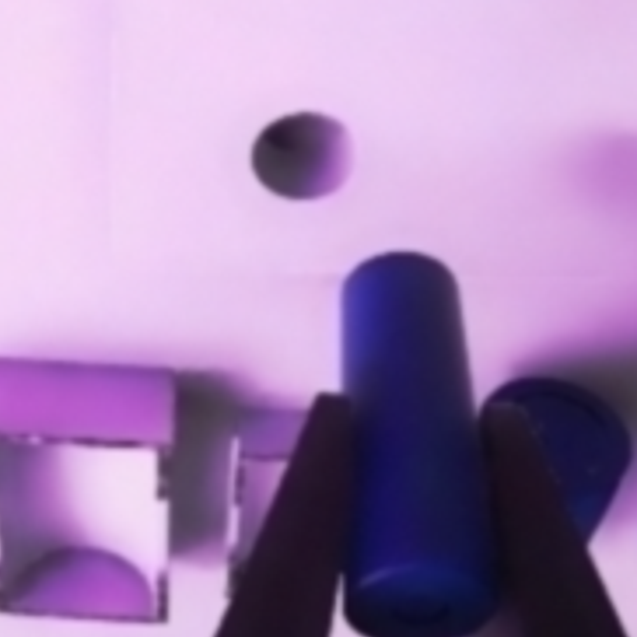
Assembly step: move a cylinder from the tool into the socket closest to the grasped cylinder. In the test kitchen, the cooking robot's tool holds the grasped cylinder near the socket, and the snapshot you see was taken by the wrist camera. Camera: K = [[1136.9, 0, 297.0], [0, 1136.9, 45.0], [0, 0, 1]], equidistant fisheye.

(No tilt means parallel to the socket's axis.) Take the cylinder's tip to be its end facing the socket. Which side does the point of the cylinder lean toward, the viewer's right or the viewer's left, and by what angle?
The viewer's right, 4°
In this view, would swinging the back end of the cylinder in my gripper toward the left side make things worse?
Yes
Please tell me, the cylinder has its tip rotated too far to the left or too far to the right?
Too far to the right.
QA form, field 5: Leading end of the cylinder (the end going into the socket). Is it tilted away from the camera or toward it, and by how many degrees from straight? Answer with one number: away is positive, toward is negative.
2°
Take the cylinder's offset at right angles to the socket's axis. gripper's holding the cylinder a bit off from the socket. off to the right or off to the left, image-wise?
to the right
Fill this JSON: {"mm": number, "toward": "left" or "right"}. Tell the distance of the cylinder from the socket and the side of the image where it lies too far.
{"mm": 10.6, "toward": "right"}
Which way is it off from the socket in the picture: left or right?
Right
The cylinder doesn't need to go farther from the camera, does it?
Yes, it does.
